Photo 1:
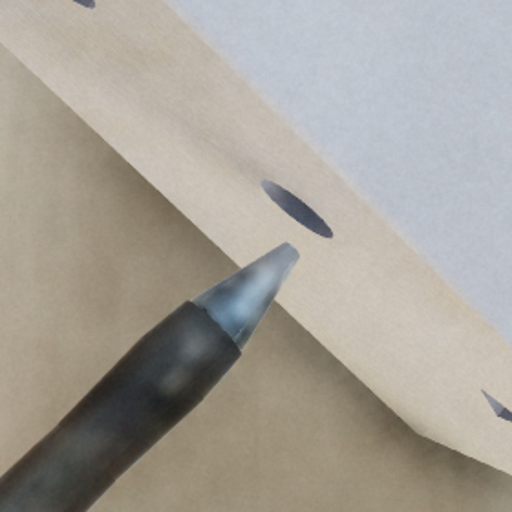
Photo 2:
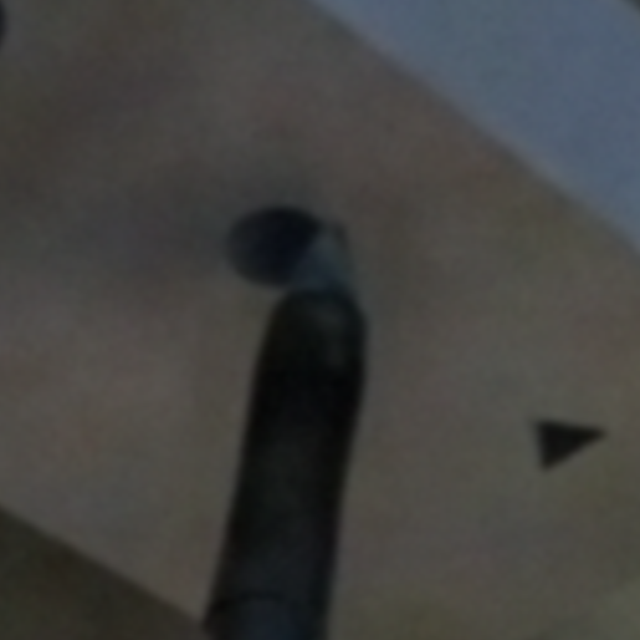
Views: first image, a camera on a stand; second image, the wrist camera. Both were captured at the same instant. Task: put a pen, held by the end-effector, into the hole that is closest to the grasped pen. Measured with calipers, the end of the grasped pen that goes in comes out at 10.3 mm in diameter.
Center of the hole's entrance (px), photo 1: (296, 209)
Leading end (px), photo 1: (293, 248)
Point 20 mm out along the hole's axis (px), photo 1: (194, 337)
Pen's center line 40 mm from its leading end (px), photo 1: (51, 491)
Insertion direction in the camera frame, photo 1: [0.62, -0.78, 0.05]
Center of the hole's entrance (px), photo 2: (279, 248)
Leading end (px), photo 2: (333, 227)
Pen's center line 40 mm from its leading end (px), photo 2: (284, 545)
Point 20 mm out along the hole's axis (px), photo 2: (277, 396)
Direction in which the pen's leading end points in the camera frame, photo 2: [0.13, -0.77, 0.63]
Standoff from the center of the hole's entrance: 5.9 mm
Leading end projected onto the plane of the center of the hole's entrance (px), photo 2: (333, 185)
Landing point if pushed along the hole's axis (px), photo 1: (324, 209)
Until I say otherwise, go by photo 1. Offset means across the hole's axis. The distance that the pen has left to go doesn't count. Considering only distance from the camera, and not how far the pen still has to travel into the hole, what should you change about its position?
Move it farther from the camera
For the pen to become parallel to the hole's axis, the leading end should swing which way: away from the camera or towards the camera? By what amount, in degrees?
Away, 1 degree
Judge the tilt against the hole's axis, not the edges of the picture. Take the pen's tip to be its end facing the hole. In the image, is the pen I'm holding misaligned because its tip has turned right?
Yes
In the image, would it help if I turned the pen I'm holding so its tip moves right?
No
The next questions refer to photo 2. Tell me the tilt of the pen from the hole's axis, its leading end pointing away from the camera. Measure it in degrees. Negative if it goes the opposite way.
+1
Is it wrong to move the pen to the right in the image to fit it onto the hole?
Yes
